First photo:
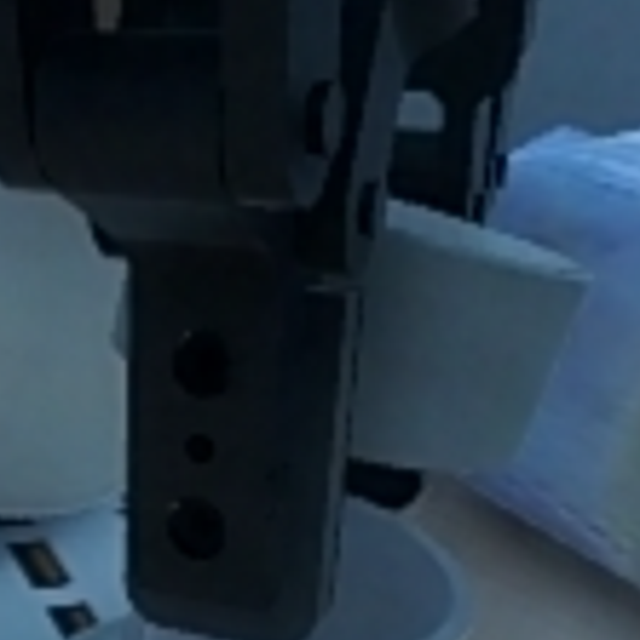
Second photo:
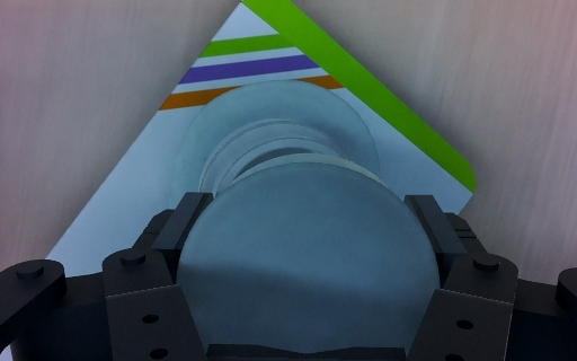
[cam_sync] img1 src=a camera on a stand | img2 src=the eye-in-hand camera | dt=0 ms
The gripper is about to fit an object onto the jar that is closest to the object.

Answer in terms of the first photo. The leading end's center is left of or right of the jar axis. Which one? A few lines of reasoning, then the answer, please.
Leading end at [315, 388], jar at [319, 563]
Gap along the axis ≈ 24.7 mm
Pushed straight on, it lands at [274, 546]
Its miss has a component of 47.4 px left
Scale that way ≈ 7.17 px/mm
Offset = 47.4 / 7.17 = 6.6 mm
So: left
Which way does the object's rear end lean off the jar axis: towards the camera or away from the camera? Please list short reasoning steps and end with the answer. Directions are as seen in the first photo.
If it were straight, the object would be seen about 67° from end-on
It's seen about 77° from end-on
Its rear end leans 77 - 67 = 10° away from the camera, so its leading end points towards the camera
So: away
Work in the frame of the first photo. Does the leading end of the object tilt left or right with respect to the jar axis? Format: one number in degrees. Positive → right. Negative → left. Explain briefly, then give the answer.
Leading end at [315, 388]
10 mm back along its center line: [339, 311]
If it were straight, that would be at [334, 314]
The difference has a component of 4.4 px right
At about 8.16 px/mm, that's 4.4 / 8.16 = 0.5 mm
Its rear end leans asin(0.5 / 10) = 3° that way, so its leading end points left
So: -3
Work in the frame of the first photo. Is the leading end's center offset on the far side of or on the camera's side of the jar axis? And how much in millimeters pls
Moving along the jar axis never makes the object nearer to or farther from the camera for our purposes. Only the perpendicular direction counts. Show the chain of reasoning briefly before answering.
The first photo: leading end at [315, 388], jar at [319, 563]
The second photo: leading end at [307, 264], jar at [291, 216]
Let g be the gap along the axis, d the offset away from the first photo's camera, and s the offset to the right in the first photo
s ≈ -6.6 mm
In the first photo it looks 21.5 mm out along the axis: 0.85 g + 0.53 d + 0.01 s = 21.5
In the second photo it looks -4.1 mm across the axis (right is positive): -0.9 d + 0.43 s = -4.1
Solving: g = 24.5 mm, d = 1.4 mm
So: 1.4 mm to the far side
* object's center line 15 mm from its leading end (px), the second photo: [307, 283]
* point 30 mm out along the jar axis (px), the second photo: [311, 242]
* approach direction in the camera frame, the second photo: [-0.15, -0.14, 0.98]
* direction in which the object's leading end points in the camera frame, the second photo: [0.04, -0.12, 0.99]
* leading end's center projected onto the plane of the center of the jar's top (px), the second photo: [291, 239]
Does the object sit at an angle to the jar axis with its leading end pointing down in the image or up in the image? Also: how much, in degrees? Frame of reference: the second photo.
1° down
